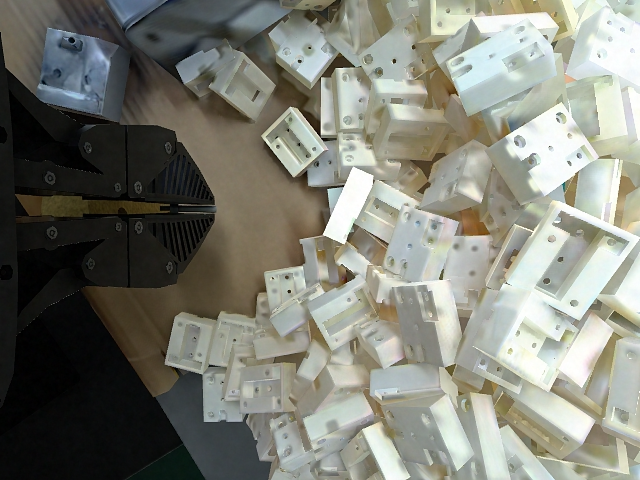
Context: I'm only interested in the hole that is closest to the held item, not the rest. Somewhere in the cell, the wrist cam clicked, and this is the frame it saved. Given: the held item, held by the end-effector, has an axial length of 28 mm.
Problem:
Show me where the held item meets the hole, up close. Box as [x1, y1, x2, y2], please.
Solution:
[90, 120, 260, 290]
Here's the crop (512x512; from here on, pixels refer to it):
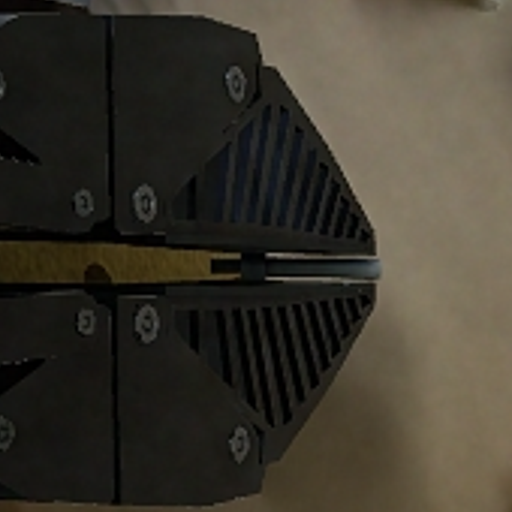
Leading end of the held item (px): x=210, y=265
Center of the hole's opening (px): x=99, y=287
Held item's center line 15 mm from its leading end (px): x=303, y=268
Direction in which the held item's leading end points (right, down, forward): [-0.96, -0.01, -0.29]
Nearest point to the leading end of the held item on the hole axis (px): x=220, y=267
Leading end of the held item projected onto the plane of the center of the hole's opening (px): x=87, y=285

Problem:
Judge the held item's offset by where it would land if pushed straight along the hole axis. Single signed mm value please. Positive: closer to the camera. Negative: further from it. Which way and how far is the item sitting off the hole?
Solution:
4

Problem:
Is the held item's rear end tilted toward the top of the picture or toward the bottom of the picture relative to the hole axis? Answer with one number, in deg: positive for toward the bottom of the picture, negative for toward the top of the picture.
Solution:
12

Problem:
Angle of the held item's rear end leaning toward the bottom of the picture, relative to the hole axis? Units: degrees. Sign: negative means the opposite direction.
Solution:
12

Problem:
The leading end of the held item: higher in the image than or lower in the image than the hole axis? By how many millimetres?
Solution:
1 mm higher

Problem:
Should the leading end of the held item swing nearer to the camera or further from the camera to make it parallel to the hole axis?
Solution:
Further

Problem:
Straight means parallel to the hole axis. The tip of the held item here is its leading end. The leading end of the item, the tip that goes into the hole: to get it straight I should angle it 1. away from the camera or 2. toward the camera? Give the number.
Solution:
1
